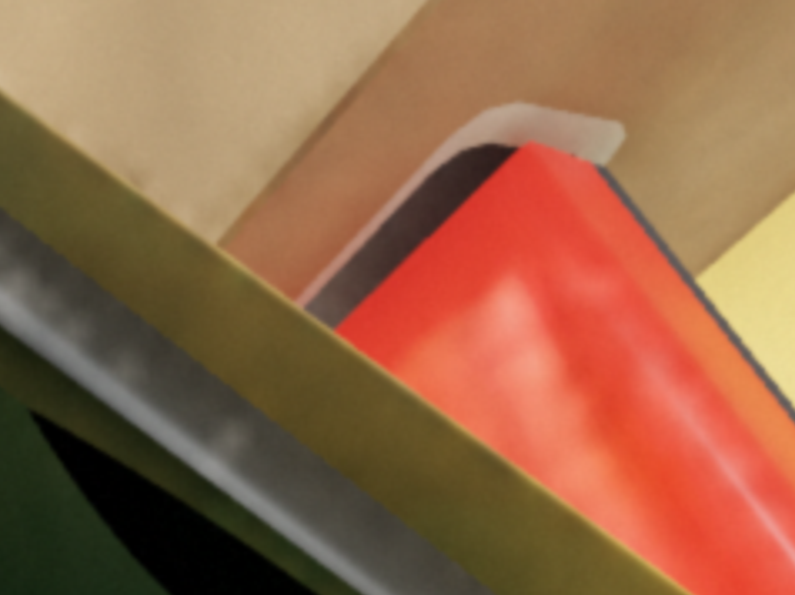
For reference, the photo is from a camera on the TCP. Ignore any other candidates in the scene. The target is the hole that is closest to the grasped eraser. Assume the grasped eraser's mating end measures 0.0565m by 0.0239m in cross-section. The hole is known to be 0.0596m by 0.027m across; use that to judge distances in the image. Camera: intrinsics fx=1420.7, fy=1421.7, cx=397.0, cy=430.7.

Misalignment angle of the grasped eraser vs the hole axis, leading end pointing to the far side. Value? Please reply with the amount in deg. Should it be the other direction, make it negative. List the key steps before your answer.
If it were straight, the grasped eraser would be seen about 71° from end-on
It's seen about 66° from end-on
Its tail end leans 71 - 66 = 5° to the near side, so its leading end points to the far side
Answer: 5

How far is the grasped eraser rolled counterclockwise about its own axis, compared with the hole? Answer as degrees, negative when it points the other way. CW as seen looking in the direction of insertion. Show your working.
Across its leading end, its midline runs from (208, 503) to (565, 147)
Matched to the hole, that would run from (218, 502) to (556, 145)
So it's rolled about 3° clockwise
Answer: -3

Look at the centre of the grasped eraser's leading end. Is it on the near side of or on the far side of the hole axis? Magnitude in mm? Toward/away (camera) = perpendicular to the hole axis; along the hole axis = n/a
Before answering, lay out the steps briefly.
Leading end at (371, 340), hole at (340, 348)
Gap along the axis ≈ 1.4 mm
Pushed straight in, it lands at (364, 329)
Its miss has a component of 2.1 px to the near side
Scale that way ≈ 3.25 px/mm
Offset = 2.1 / 3.25 = 0.6 mm
Answer: near side, 0.6 mm

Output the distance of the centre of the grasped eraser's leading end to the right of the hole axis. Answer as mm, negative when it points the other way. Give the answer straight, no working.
3.2
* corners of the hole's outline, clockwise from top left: (462, 138), (599, 159), (254, 495), (93, 529)
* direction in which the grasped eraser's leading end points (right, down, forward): [-0.52, -0.79, 0.34]
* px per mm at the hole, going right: 9.6
